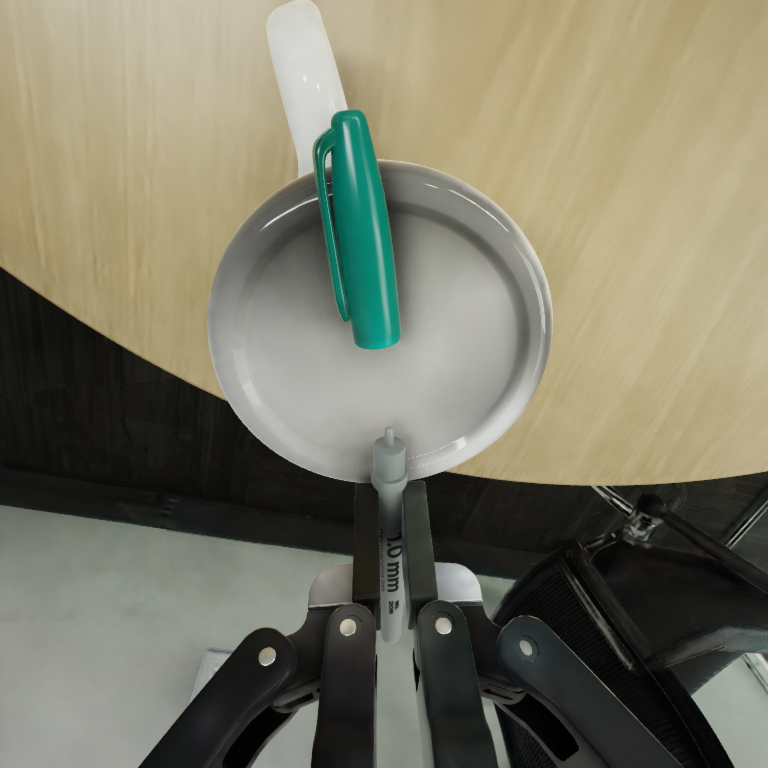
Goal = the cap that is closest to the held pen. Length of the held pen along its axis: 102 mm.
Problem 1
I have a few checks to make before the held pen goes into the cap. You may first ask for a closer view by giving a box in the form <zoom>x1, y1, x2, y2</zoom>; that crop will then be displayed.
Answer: <zoom>230, 260, 490, 520</zoom>
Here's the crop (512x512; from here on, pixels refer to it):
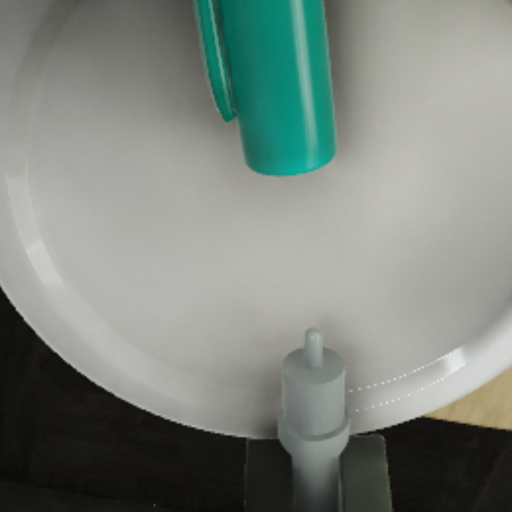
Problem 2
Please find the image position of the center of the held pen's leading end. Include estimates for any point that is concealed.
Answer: [313, 328]
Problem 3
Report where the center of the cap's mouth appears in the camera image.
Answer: [290, 155]
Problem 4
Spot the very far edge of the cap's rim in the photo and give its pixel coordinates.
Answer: [288, 139]
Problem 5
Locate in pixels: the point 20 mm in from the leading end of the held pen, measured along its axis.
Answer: [314, 432]
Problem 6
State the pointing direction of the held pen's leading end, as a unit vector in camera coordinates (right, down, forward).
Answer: [-0.01, -0.87, -0.50]
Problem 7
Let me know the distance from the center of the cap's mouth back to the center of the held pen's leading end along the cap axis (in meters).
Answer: 0.0282
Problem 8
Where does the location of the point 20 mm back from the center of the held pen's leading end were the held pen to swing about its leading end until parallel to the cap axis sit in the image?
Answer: [327, 431]
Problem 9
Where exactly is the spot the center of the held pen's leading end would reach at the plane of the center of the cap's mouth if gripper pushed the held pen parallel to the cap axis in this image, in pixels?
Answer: [289, 155]
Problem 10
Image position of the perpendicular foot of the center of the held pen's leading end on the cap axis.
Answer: [314, 328]
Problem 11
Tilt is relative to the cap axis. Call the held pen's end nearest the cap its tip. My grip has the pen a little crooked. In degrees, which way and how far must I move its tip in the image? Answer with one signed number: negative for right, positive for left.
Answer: 6°
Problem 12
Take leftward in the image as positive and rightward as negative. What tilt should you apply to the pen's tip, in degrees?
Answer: 6°
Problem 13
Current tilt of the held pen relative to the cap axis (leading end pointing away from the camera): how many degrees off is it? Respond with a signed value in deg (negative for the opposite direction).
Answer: 0
